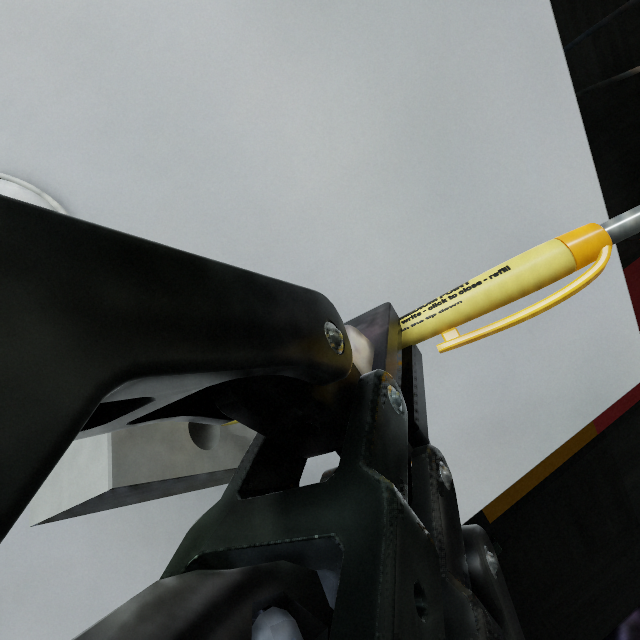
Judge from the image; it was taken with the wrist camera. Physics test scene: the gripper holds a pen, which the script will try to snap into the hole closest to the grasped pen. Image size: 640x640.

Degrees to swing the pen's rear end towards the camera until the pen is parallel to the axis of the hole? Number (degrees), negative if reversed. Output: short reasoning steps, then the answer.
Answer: Leading end at (221, 420)
50 mm back along its center line: (335, 366)
If it were straight, that would be at (335, 365)
The difference has a component of 0.8 px towards the camera
At about 0.98 px/mm, that's 0.8 / 0.98 = 0.8 mm
Its rear end leans asin(0.8 / 50) = 1° that way, so its leading end points away from the camera
=> -1
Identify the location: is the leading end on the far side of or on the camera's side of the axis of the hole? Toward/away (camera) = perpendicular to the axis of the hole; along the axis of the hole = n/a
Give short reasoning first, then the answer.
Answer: Leading end at (221, 420), hole at (204, 429)
Gap along the axis ≈ 4.8 mm
Pushed straight in, it lands at (212, 425)
Its miss has a component of 8.4 px away from the camera
Scale that way ≈ 1.96 px/mm
Offset = 8.4 / 1.96 = 4.3 mm
=> far side
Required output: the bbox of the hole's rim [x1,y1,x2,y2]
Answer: [188, 409, 219, 450]
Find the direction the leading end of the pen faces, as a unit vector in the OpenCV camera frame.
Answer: [-0.83, 0.46, 0.32]
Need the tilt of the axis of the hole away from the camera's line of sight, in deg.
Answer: 48°
